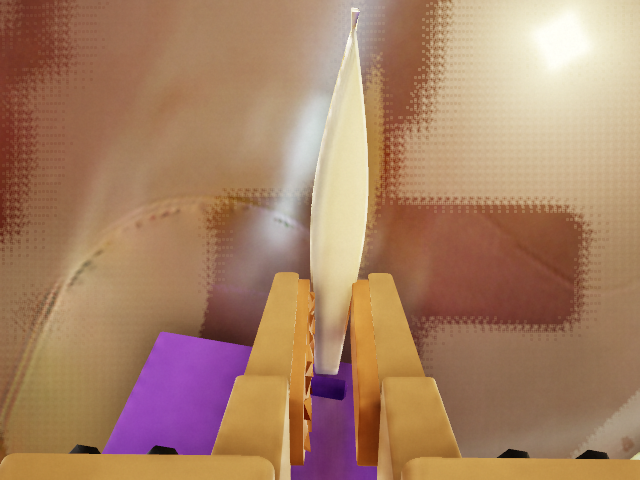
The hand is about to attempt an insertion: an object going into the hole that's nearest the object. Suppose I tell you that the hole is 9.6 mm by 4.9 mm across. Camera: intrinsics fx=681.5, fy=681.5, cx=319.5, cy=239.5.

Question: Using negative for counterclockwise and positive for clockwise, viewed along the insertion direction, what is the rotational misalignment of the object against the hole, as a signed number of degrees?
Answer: -9°
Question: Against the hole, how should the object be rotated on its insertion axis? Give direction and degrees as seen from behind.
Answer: Clockwise 9°
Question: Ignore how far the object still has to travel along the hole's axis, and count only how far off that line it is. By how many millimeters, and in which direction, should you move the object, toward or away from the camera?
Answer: 1.6 mm toward the camera
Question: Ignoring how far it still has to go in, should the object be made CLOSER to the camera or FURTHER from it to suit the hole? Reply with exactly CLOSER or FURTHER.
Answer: CLOSER
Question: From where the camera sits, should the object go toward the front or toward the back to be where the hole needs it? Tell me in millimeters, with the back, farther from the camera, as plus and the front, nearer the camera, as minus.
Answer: -1.6 mm
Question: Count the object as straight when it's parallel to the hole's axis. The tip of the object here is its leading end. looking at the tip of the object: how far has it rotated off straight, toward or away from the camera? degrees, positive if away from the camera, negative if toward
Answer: -12°
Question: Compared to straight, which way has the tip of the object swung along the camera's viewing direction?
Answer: Toward the camera
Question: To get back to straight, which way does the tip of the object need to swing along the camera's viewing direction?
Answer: Away from the camera
